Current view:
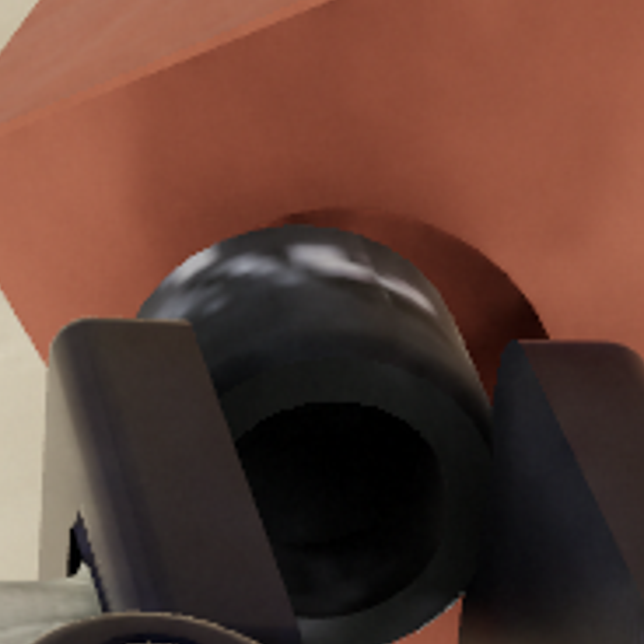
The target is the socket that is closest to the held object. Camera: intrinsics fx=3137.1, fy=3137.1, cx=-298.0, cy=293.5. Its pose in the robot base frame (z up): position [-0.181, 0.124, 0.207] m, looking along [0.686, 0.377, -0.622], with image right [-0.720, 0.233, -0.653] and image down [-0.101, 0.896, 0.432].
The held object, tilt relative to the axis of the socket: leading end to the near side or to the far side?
far side
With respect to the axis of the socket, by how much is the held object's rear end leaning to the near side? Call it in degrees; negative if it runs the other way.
13
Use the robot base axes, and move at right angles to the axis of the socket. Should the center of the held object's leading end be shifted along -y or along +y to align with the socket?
+y
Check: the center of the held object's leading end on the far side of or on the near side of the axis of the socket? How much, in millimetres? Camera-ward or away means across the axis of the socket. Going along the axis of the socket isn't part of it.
near side, 2.1 mm
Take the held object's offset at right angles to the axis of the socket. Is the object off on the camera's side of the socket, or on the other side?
the camera's side
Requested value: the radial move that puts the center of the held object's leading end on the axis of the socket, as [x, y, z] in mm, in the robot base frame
[-2.1, 3.8, -0.9]
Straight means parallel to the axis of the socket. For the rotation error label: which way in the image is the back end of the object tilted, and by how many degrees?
Right, 17°
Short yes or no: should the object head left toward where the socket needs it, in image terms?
No
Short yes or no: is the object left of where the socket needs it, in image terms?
Yes
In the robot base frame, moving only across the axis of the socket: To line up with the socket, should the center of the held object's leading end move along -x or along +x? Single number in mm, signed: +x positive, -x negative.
-2.1
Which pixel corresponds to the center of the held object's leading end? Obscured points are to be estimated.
(287, 383)
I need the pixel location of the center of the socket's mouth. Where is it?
(361, 379)
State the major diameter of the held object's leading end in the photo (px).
351 px
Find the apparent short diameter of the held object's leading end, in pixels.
306 px
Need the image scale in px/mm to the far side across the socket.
13.9
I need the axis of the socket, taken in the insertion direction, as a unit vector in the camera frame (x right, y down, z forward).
[0.38, -0.47, 0.80]
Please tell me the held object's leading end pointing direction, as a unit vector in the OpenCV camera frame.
[0.05, -0.39, 0.92]
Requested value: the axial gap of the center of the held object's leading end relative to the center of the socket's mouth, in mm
7.0 mm
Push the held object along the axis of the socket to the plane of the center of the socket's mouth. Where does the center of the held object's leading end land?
(314, 326)
